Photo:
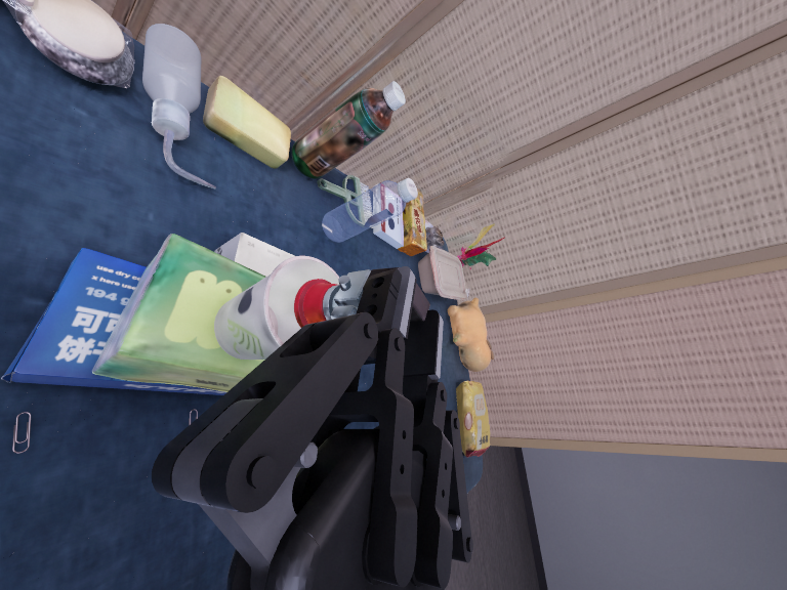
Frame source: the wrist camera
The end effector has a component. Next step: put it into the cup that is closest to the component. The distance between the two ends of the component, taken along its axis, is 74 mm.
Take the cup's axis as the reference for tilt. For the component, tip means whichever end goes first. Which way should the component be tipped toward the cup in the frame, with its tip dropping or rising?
dropping
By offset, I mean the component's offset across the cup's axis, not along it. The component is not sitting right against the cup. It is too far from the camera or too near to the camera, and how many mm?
Too near to the camera, by 5.4 mm.
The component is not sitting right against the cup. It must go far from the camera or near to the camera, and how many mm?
Far from the camera, by 5.4 mm.
